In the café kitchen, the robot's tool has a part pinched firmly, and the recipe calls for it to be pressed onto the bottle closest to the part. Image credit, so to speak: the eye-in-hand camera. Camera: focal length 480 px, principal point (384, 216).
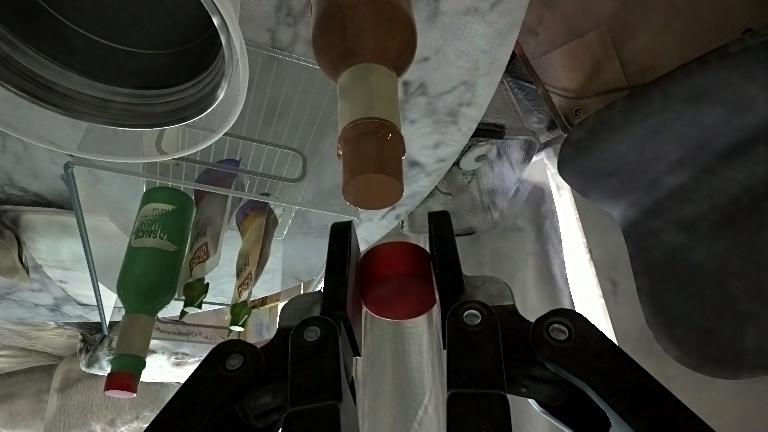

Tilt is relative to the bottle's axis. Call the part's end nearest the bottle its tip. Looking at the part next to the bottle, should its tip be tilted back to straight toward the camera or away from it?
Its tip should be tilted back toward the camera.
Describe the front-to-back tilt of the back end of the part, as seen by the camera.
Leaning toward the camera
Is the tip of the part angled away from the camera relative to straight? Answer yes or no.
yes
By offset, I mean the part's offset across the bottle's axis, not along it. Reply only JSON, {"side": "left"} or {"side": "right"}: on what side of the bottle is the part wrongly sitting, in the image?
{"side": "right"}
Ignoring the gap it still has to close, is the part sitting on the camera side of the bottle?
Yes
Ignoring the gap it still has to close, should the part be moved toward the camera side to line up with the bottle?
No
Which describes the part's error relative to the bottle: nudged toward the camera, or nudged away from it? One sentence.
It's nudged toward the camera.
